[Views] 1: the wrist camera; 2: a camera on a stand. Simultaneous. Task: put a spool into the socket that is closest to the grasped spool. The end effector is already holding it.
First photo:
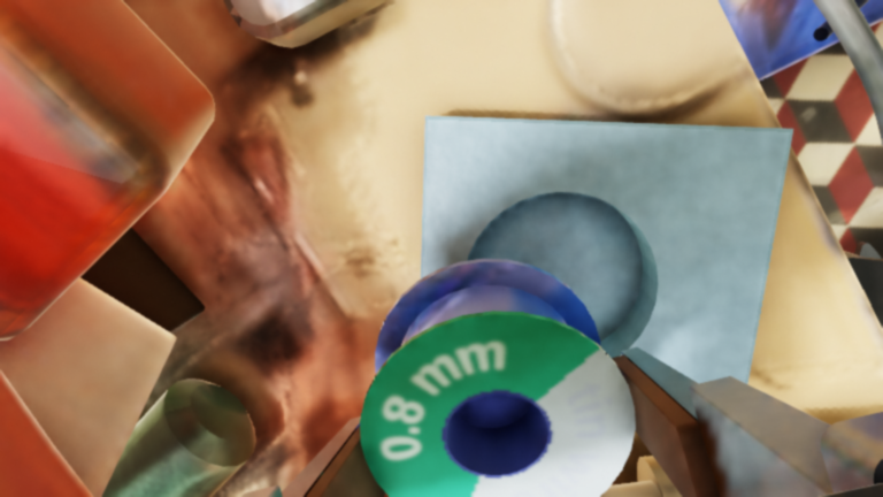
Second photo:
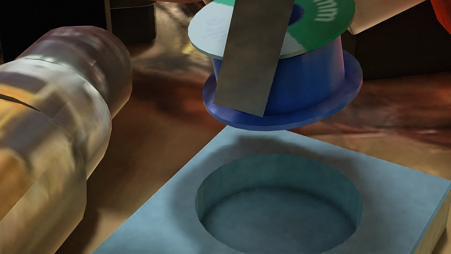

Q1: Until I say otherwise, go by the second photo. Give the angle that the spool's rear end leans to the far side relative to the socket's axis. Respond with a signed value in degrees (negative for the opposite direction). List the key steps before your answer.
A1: Leading end at [281, 85]
10 mm back along its center line: [277, 60]
If it were straight, that would be at [282, 60]
The difference has a component of 0.2 px to the near side
At about 1.38 px/mm, that's 0.2 / 1.38 = 0.1 mm
Its rear end leans asin(0.1 / 10) = 1° that way, so its leading end points to the far side
So: -1
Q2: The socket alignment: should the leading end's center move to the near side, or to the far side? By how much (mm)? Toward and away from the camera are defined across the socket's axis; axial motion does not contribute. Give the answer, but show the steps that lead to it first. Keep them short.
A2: The second photo: leading end at [281, 85], socket at [278, 201]
The first photo: leading end at [487, 361], socket at [558, 287]
Let g be the gap along the axis, d the offset away from the second photo's camera, and s the offset to the right in the second photo
s ≈ -0.5 mm
In the second photo it looks 40.7 mm out along the axis: 0.79 g + 0.62 d = 40.7
In the first photo it looks -23.7 mm across the axis (right is positive): -1.0 d + 0.02 s = -23.7
Solving: g = 32.9 mm, d = 23.7 mm
So: 23.7 mm to the near side
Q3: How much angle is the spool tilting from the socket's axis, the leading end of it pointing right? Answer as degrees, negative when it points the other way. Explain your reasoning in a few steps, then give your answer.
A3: Leading end at [281, 85]
10 mm back along its center line: [277, 60]
If it were straight, that would be at [282, 60]
The difference has a component of 5.1 px left
At about 2.9 px/mm, that's 5.1 / 2.9 = 1.8 mm
Its rear end leans asin(1.8 / 10) = 10° that way, so its leading end points right
So: 10
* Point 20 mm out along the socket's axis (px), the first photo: [568, 309]
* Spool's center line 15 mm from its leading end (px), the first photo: [492, 398]
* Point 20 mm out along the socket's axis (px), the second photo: [280, 154]
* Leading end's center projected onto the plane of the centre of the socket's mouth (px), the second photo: [278, 162]
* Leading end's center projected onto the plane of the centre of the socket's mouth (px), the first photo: [487, 316]
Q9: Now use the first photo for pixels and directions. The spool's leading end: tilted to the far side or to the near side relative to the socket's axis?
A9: Near side
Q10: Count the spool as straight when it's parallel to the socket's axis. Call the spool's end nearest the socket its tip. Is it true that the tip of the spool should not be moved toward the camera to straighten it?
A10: Yes
